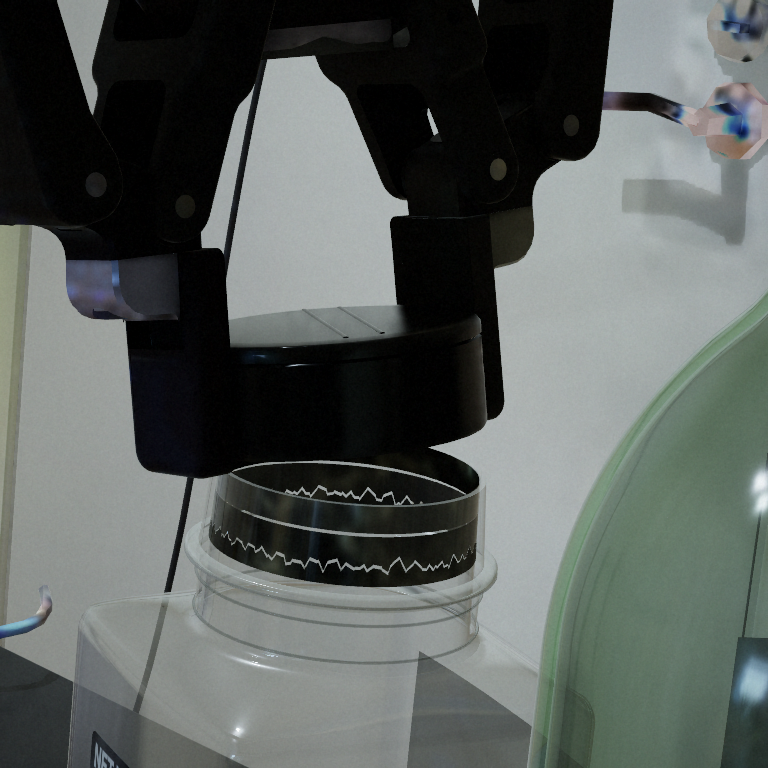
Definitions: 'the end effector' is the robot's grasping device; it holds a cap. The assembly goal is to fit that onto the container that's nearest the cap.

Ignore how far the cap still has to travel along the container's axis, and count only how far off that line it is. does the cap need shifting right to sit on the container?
yes
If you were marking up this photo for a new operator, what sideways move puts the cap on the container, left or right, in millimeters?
Right, 4 mm
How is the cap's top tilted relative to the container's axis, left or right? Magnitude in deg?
10° left
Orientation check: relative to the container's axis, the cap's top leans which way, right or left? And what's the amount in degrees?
10° left
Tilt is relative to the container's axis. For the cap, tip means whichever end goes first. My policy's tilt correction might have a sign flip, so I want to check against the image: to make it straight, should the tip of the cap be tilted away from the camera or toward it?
The tip should be tilted away from the camera.
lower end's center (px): (332, 433)
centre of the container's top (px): (350, 466)
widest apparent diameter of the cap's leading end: 310 px
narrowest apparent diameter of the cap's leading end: 51 px
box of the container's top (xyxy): [212, 429, 485, 507]
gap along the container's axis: 5 mm
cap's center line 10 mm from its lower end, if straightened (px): (337, 378)
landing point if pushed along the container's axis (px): (329, 462)
